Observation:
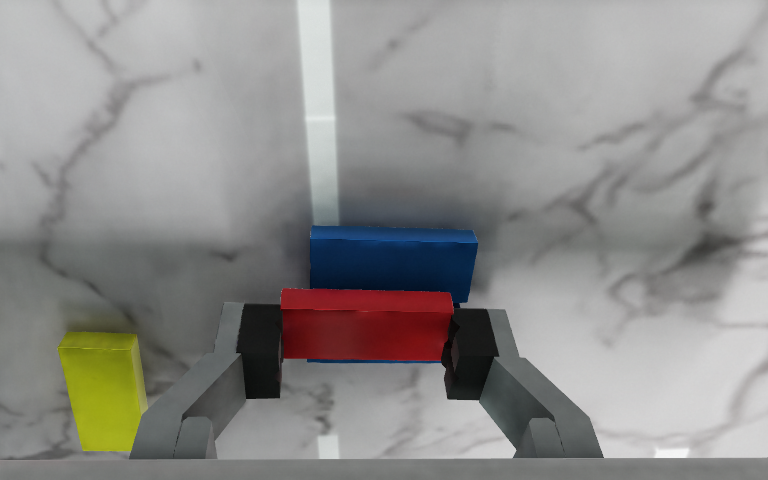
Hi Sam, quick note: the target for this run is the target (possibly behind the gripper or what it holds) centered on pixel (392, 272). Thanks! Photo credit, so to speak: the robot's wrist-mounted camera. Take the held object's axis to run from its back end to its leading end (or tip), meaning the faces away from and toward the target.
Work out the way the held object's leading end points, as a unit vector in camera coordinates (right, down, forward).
[-0.05, -0.65, 0.76]
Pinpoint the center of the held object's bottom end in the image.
(364, 315)
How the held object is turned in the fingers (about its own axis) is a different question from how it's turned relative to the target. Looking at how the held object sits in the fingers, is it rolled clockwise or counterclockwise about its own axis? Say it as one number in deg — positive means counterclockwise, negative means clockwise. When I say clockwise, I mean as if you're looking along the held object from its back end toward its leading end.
0
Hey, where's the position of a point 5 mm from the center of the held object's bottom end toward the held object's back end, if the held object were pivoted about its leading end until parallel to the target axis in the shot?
(365, 327)
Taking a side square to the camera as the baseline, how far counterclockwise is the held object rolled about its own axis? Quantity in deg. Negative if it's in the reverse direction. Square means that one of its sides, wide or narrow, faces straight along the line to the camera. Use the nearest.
-6
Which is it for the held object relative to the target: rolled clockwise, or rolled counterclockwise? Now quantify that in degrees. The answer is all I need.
Clockwise, 1 deg
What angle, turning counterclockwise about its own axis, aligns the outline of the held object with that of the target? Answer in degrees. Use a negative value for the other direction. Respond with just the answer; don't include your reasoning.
+1
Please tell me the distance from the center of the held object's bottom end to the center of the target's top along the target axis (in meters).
0.005 m
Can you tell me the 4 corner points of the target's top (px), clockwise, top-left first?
(309, 238), (479, 242), (468, 304), (308, 301)
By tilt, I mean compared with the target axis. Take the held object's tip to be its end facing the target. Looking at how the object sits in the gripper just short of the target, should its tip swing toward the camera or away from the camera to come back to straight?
Its tip should swing 8° away from the camera.
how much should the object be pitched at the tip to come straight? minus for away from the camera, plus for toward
-8°
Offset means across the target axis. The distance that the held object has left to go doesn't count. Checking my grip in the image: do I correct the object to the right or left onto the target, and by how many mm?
Right, 8 mm
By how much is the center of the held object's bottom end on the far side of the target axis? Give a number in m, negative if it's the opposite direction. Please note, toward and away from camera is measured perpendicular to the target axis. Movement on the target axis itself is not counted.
+0.009
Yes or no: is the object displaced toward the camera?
No
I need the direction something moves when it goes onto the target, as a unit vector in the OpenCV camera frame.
[-0.06, -0.53, 0.84]
